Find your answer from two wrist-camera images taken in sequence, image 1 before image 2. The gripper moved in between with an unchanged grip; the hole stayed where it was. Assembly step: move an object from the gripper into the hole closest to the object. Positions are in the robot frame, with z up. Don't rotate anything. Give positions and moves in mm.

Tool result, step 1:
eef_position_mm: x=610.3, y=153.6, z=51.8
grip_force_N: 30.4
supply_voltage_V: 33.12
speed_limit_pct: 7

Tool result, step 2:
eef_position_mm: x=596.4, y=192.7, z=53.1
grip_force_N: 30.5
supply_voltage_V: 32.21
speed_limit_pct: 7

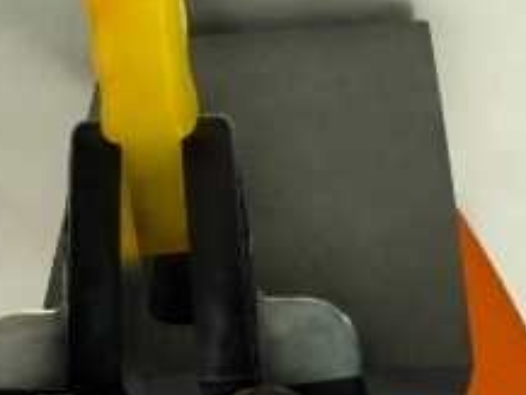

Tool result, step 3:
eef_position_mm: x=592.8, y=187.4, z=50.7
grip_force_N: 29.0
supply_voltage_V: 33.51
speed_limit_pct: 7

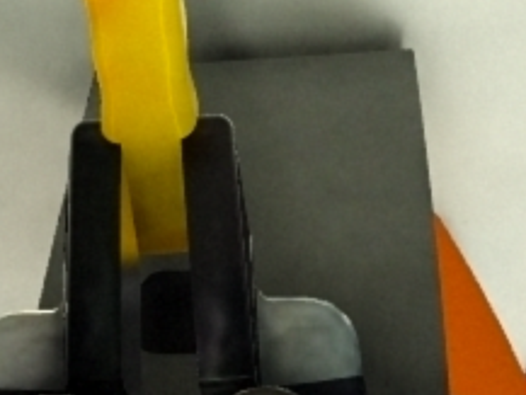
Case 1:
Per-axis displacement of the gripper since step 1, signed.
x=-17.5, y=33.8, z=-1.1
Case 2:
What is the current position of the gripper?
x=592.8, y=187.4, z=50.7
